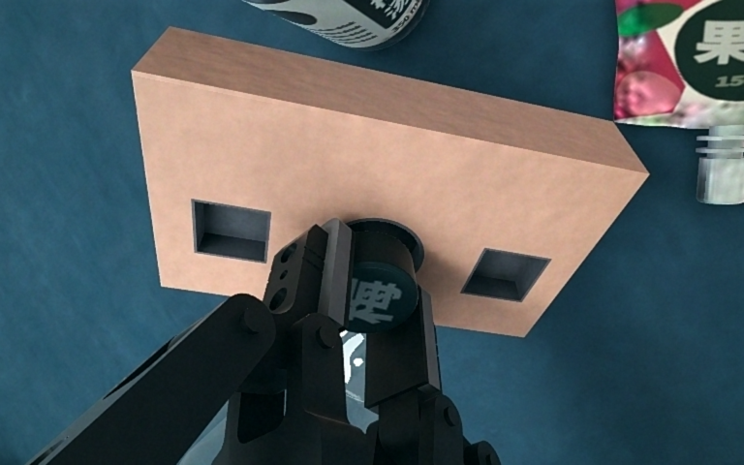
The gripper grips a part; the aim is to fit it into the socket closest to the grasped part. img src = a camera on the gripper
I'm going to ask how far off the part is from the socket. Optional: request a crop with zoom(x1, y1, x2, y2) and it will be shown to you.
zoom(250, 150, 470, 370)
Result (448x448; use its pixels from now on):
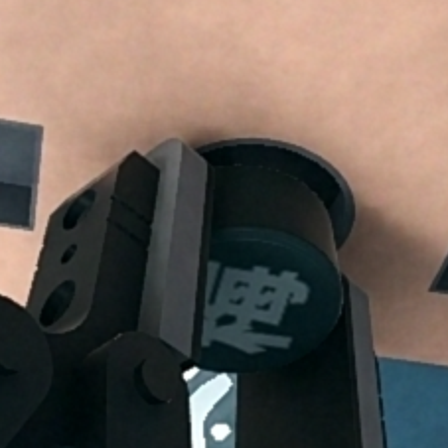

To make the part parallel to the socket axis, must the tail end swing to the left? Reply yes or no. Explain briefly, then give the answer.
Leading end at [236, 239]
10 mm back along its center line: [239, 285]
If it were straight, that would be at [235, 289]
The difference has a component of 3.9 px to the right
At about 6.8 px/mm, that's 3.9 / 6.8 = 0.6 mm
Its tail end leans asin(0.6 / 10) = 3° that way, so its leading end points to the left
Final answer: yes

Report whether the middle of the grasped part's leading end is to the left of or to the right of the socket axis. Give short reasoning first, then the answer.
Leading end at [236, 239], socket at [251, 215]
Gap along the axis ≈ 5.4 mm
Pushed straight in, it lands at [237, 214]
Its miss has a component of 14.3 px to the left
Scale that way ≈ 6.28 px/mm
Offset = 14.3 / 6.28 = 2.3 mm
Final answer: left

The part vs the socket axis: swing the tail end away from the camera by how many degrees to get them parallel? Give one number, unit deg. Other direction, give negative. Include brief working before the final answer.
If it were straight, the part would be seen about 48° from end-on
It's seen about 42° from end-on
Its tail end leans 48 - 42 = 6° nearer to the camera, so its leading end points further from the camera
Final answer: 6

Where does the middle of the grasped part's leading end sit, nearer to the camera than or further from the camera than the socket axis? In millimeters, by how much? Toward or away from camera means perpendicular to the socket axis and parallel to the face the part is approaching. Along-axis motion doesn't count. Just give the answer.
nearer, 0.2 mm
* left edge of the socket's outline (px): [155, 213]
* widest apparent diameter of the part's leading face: 192 px
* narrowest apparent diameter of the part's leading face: 142 px
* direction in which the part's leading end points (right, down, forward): [-0.05, -0.61, 0.79]
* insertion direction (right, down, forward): [0.01, -0.69, 0.73]
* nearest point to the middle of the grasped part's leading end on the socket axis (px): [251, 240]
